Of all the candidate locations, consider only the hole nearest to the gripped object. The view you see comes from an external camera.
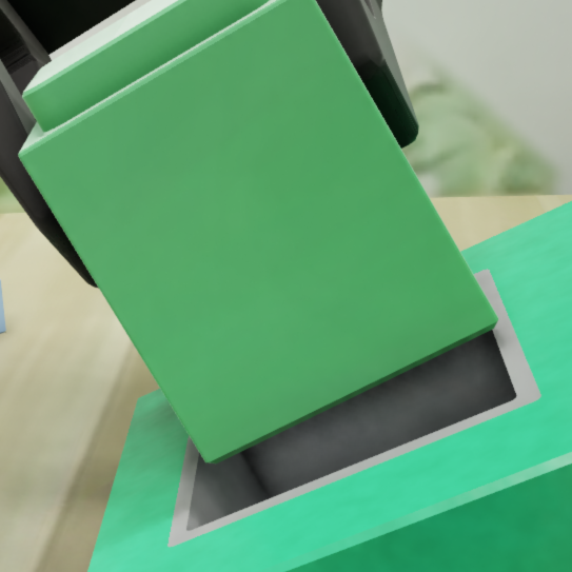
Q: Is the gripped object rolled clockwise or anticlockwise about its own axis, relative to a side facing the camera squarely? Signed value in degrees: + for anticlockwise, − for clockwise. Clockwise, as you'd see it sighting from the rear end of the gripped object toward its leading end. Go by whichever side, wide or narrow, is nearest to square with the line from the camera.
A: -3
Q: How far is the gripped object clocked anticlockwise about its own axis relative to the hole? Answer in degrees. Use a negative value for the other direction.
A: +7
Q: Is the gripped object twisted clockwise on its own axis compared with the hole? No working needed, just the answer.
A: no
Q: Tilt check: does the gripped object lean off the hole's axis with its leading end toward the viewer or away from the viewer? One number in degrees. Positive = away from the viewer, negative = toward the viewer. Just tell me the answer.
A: 0
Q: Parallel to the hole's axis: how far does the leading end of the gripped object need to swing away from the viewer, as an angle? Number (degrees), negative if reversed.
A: 0
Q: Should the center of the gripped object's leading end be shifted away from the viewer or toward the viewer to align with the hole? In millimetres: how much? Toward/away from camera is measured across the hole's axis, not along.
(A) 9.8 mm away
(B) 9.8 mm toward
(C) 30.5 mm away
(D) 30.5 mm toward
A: B
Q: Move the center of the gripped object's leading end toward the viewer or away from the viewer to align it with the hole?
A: toward
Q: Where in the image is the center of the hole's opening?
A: (338, 398)
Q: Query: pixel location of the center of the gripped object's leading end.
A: (331, 350)
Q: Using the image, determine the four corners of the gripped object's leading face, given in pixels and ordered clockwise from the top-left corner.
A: (199, 368), (437, 246), (504, 327), (209, 470)
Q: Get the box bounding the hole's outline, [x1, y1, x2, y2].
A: [185, 280, 517, 532]
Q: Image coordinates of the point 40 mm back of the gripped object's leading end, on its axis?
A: (148, 42)
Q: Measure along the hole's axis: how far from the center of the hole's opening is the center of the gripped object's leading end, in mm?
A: 1.5 mm
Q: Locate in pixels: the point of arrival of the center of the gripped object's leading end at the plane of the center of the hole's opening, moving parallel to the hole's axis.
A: (338, 361)
